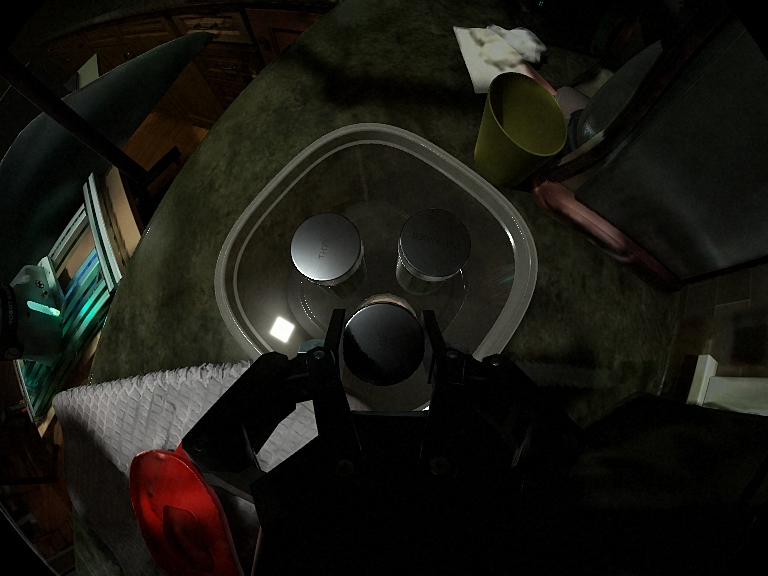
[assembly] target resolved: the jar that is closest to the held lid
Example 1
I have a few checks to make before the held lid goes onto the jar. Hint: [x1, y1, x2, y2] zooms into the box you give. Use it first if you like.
[270, 260, 440, 430]
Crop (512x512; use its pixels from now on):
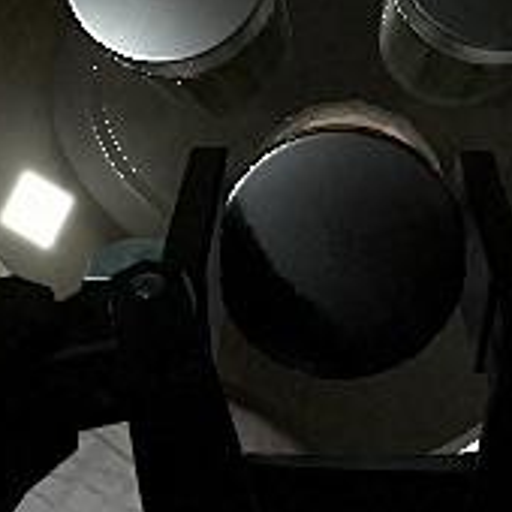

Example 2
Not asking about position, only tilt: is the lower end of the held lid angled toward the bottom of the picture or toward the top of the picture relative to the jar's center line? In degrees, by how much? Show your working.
Lower end at [341, 245]
10 mm back along its center line: [340, 253]
If it were straight, that would be at [340, 246]
The difference has a component of 7.4 px toward the bottom of the picture
At about 5.77 px/mm, that's 7.4 / 5.77 = 1.3 mm
Its tail end leans asin(1.3 / 10) = 7° that way, so its lower end points toward the top of the picture
Answer: 7° up

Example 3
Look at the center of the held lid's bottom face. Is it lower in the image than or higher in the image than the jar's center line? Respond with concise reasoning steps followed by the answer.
Lower end at [341, 245], jar at [345, 197]
Gap along the axis ≈ 4.4 mm
Pushed straight on, it lands at [341, 245]
Its miss has a component of 47.7 px toward the bottom of the picture
Scale that way ≈ 5.29 px/mm
Offset = 47.7 / 5.29 = 9.0 mm
Answer: Lower

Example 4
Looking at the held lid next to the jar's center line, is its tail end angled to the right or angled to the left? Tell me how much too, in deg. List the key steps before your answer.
Lower end at [341, 245]
10 mm back along its center line: [340, 253]
If it were straight, that would be at [340, 246]
The difference has a component of 0.7 px to the left
At about 5.8 px/mm, that's 0.7 / 5.8 = 0.1 mm
Its tail end leans asin(0.1 / 10) = 1° that way, so its lower end points to the right
Answer: 1° left

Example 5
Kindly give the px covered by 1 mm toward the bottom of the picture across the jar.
5.3

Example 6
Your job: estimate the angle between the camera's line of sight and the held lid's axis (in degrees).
8

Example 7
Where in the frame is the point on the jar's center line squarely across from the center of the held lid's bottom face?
[345, 196]
